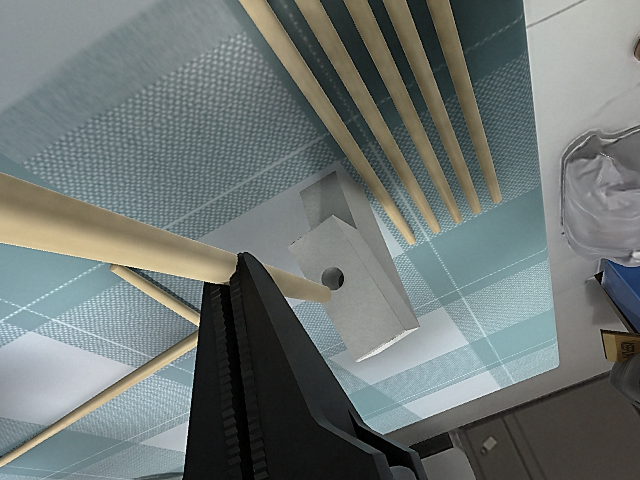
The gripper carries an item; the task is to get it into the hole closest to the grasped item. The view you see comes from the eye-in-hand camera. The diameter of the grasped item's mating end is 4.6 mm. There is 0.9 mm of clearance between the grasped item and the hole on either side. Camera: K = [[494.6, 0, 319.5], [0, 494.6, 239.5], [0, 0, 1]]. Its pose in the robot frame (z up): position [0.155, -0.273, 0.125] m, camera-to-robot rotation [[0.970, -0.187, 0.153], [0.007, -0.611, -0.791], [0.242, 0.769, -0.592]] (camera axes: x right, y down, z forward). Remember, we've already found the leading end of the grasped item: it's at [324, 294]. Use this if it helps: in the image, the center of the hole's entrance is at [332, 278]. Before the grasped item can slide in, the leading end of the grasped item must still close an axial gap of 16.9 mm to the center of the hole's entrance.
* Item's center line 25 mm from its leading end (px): [280, 283]
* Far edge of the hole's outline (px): [321, 277]
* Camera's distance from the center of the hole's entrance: 13.4 cm
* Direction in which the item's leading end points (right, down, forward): [0.34, 0.19, 0.92]
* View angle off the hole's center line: 17°
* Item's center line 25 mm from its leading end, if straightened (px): [282, 291]
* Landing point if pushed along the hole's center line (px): [343, 296]

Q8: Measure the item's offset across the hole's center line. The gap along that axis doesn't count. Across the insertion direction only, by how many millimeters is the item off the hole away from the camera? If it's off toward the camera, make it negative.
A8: -4 mm

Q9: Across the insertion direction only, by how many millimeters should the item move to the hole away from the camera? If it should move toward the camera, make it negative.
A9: +4 mm

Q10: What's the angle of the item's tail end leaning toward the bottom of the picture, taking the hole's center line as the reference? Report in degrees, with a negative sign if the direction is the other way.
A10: -3

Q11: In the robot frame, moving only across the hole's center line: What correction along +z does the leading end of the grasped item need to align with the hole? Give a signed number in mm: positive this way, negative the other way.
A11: -5

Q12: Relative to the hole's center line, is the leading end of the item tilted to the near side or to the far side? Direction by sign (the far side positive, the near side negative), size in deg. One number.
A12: -2

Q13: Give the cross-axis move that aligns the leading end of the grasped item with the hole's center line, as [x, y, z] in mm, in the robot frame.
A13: [-1.7, 1.5, -5.2]

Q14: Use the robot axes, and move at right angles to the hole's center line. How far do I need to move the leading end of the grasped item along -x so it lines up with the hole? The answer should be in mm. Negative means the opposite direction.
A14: 2

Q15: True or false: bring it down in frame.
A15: False

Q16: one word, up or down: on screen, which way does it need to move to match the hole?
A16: up
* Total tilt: 4°
